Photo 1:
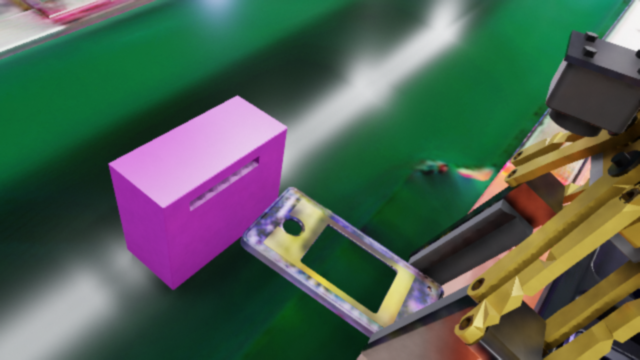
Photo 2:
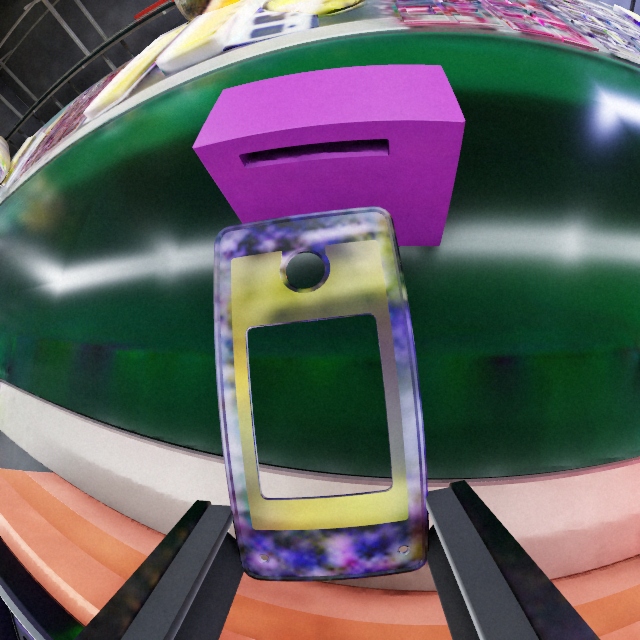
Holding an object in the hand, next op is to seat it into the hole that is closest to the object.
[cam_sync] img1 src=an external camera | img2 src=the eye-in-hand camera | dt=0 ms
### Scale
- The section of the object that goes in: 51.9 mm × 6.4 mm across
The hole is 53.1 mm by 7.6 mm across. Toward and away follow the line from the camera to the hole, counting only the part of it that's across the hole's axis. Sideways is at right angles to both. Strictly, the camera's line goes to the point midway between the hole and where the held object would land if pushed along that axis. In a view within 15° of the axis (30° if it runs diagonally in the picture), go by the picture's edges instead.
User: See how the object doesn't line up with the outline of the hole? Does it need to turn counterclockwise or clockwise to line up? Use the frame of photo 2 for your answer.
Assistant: counterclockwise
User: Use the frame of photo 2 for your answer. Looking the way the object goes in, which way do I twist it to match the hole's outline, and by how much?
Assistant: Counterclockwise, 7°
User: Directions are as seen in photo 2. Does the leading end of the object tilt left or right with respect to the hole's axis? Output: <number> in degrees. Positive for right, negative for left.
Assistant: -11
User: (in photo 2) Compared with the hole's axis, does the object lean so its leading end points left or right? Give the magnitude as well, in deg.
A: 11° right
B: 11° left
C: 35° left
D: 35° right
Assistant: B
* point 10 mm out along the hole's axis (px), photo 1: [239, 191]
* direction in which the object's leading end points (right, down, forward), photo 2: [-0.10, -0.97, 0.20]
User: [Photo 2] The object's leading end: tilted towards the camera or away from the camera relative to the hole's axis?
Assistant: towards
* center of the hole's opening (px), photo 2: [312, 152]
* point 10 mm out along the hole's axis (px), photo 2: [309, 171]
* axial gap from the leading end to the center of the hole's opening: 30 mm
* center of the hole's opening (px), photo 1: [226, 182]
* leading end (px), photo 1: [265, 211]
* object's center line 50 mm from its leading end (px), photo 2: [317, 394]
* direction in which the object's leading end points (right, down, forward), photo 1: [-0.83, -0.54, 0.14]
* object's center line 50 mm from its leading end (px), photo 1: [342, 264]
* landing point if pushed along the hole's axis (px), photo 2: [310, 152]
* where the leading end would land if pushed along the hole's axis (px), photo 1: [226, 182]
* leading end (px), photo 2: [301, 218]
